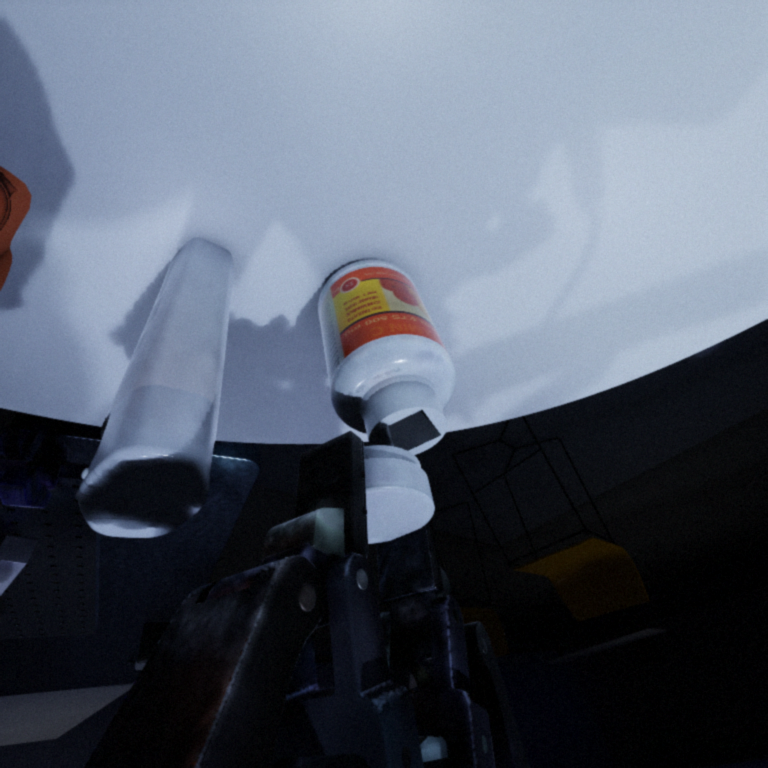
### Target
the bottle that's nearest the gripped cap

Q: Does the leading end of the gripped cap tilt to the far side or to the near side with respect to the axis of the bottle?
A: far side

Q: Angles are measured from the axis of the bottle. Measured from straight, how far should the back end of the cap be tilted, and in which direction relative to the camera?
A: 2°, away from the camera

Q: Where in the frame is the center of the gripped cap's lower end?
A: (371, 475)

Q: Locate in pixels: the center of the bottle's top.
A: (408, 434)

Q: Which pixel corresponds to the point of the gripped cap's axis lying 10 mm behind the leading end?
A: (374, 501)

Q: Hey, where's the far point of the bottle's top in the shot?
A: (412, 455)

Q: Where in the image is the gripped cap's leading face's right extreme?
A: (420, 465)

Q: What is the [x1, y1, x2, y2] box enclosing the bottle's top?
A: [368, 407, 447, 457]

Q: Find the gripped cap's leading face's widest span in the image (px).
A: 101 px

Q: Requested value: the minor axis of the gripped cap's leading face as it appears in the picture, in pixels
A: 54 px

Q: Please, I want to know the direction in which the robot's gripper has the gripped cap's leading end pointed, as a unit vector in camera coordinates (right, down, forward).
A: [-0.13, -0.70, 0.71]

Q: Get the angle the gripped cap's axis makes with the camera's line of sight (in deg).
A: 58°

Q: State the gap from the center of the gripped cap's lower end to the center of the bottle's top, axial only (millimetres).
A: 14.9 mm

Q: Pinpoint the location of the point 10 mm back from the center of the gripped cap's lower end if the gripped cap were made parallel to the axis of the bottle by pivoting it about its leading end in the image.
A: (376, 501)

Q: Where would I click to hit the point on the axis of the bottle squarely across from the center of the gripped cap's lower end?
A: (418, 466)

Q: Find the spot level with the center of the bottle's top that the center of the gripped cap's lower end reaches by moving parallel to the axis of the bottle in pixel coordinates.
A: (364, 442)

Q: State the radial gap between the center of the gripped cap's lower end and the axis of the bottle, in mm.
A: 17.8 mm
